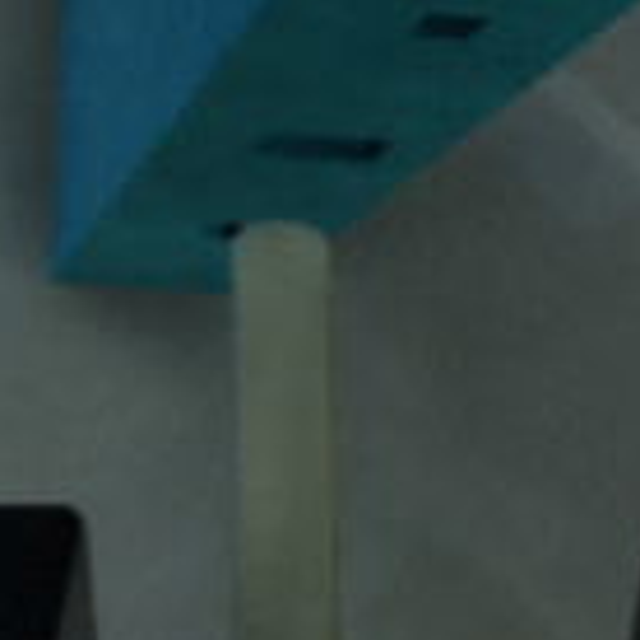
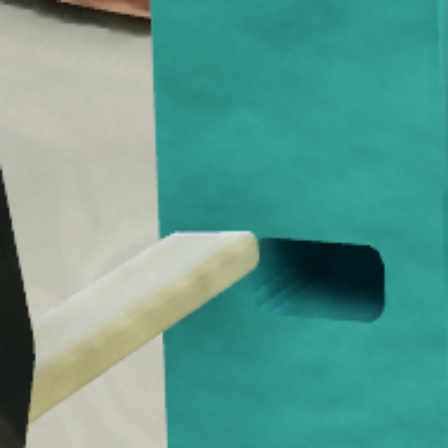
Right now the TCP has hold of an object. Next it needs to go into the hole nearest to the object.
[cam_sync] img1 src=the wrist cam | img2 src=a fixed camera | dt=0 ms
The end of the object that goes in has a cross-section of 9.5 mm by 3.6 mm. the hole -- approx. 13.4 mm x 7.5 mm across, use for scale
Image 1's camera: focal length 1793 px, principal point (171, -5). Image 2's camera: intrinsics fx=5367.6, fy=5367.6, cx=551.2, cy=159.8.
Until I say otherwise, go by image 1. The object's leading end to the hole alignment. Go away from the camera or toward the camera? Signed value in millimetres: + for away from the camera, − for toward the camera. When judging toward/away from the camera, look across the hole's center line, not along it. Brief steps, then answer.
Image 1: leading end at (280, 224), hole at (319, 147)
Image 2: leading end at (219, 246), hole at (317, 279)
Let g be the gap along the axis, d the offset away from image 1's camera, and s the offset to the right in image 1
s ≈ -3.9 mm
In image 1 it looks 7.2 mm out along the axis: 0.96 g + 0.29 d = 7.2
In image 2 it looks -7.7 mm across the axis (down is positive): 0.94 d + 0.34 s = -7.7
Solving: g = 9.5 mm, d = -6.8 mm
Answer: 6.8

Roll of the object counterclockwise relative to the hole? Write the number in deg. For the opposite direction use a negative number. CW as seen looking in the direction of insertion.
5

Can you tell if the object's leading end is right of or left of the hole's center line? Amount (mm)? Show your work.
Leading end at (280, 224), hole at (319, 147)
Gap along the axis ≈ 9.5 mm
Pushed straight in, it lands at (279, 128)
Its miss has a component of 39.4 px left
Scale that way ≈ 10.12 px/mm
Offset = 39.4 / 10.12 = 3.9 mm
Answer: Left, 3.9 mm

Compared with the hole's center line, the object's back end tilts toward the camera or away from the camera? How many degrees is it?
0 degrees
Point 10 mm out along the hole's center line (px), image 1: (320, 246)
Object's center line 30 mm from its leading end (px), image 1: (285, 554)
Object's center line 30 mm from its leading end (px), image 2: (86, 334)
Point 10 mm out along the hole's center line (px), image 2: (277, 308)
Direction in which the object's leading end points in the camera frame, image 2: [0.33, -0.24, 0.91]
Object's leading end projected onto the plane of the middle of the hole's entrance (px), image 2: (259, 219)

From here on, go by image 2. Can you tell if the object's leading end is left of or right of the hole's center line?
Left

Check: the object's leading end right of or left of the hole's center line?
Left
